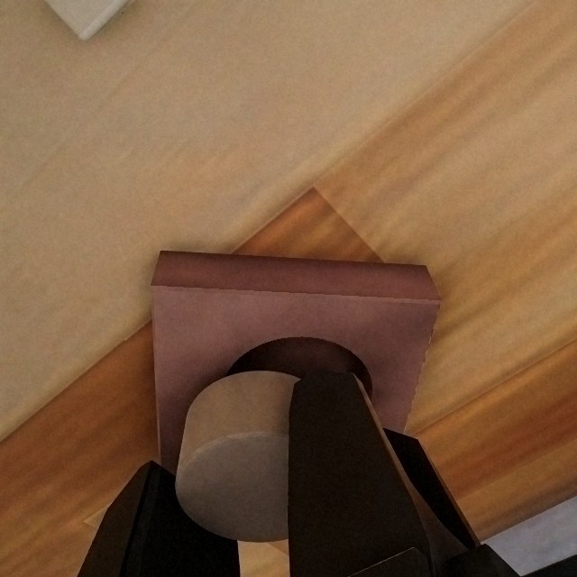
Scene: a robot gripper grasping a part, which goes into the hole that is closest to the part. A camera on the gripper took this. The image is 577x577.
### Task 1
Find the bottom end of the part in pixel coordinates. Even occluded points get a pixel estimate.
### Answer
(261, 425)
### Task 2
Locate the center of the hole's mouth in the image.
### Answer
(297, 396)
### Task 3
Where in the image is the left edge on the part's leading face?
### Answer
(186, 428)
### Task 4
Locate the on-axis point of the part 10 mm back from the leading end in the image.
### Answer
(260, 470)
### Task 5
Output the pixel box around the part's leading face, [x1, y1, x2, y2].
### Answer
[186, 368, 336, 475]
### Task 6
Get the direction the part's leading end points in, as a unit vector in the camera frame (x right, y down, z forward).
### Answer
[-0.02, -0.54, 0.84]
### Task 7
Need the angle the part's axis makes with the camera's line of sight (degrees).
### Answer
46°
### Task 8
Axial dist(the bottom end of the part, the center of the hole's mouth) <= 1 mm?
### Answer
No
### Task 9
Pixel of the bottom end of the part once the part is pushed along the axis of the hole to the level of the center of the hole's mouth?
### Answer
(261, 412)
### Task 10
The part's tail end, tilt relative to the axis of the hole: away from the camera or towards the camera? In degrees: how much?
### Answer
Towards, 1°
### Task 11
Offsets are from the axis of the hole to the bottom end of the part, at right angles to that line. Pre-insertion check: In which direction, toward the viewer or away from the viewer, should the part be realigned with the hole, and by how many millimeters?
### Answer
Toward the viewer, 3.6 mm
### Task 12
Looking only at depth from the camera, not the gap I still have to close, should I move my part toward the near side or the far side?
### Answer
Toward the near side.
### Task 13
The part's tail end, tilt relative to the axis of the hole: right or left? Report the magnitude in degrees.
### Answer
Left, 1°
